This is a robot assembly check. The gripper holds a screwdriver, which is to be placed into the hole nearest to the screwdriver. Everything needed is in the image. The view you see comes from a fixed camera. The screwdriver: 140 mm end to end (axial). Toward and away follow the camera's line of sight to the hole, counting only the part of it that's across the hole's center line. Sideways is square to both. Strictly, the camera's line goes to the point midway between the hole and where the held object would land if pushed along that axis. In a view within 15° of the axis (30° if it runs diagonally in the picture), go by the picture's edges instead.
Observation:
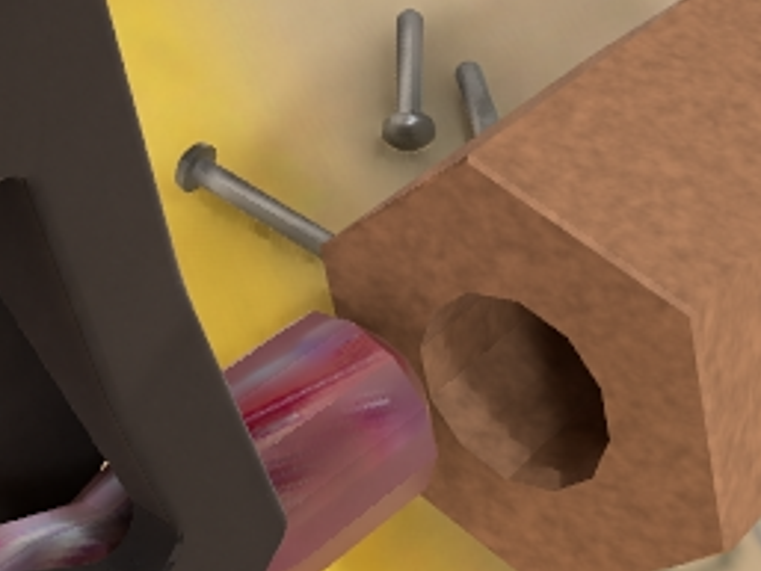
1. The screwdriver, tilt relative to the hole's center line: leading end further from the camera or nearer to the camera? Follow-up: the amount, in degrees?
Nearer, 6°
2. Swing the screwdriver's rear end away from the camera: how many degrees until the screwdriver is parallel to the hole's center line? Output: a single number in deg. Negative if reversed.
-6
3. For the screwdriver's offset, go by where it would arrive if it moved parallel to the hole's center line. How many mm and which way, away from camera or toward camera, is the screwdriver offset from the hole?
10.6 mm away from the camera.
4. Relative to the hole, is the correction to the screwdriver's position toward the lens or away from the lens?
Toward the lens
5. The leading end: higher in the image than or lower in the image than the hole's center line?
Higher
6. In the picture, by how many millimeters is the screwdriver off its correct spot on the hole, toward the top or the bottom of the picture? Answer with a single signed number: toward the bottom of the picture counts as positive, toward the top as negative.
-8.5 mm
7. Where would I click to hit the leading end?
(385, 384)
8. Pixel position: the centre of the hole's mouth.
(511, 393)
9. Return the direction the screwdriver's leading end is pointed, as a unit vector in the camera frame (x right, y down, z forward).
[0.69, -0.45, 0.56]
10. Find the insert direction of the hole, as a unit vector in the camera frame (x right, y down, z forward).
[0.62, -0.44, 0.65]
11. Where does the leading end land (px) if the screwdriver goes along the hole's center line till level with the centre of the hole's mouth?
(402, 371)
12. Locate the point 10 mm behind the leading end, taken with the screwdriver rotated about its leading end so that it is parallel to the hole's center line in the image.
(320, 437)
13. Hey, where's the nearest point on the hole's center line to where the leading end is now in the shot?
(495, 408)
